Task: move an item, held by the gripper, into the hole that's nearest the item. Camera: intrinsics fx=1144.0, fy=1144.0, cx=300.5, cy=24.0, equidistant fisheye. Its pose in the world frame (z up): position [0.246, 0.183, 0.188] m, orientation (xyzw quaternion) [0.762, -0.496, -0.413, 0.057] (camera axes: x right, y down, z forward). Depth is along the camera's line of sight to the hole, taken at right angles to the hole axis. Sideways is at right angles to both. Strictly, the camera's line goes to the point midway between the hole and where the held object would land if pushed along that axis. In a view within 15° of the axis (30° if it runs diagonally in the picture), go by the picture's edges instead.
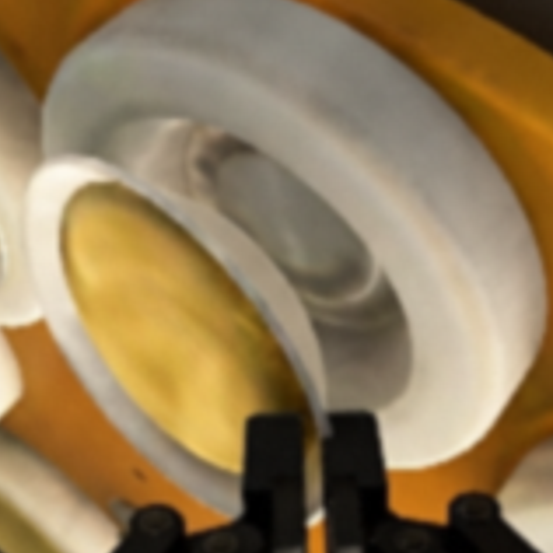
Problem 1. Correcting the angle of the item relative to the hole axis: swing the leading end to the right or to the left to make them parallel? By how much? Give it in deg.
left, 8°
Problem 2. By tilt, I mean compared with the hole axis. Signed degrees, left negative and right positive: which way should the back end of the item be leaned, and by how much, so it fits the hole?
+8°
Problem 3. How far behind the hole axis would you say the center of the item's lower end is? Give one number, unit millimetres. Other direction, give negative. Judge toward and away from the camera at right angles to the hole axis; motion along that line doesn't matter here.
-6.6
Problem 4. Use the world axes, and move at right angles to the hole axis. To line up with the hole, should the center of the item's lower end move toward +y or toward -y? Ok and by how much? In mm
+y, 2.4 mm
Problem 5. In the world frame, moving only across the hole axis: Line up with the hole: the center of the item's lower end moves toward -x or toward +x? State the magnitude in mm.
-x, 6.2 mm
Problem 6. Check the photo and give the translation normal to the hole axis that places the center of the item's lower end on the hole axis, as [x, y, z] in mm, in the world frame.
[-6.2, 2.4, 0.0]
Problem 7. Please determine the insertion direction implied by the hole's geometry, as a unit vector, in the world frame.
[0.00, 0.00, -1.00]
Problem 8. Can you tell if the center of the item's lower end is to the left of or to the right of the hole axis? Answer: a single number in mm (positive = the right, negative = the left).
+0.6
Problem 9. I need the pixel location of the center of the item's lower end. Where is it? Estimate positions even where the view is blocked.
(221, 310)
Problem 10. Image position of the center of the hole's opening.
(247, 279)
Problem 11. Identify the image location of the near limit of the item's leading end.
(274, 256)
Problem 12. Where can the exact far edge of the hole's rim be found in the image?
(189, 339)
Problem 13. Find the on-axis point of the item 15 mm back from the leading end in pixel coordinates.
(158, 358)
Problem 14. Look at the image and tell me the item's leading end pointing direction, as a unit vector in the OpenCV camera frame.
[0.66, -0.39, 0.64]
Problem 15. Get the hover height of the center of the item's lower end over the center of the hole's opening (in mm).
12.0 mm
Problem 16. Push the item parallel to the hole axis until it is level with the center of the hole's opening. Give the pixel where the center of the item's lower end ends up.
(262, 268)
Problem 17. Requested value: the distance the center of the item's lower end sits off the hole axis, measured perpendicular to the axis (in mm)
6.6 mm
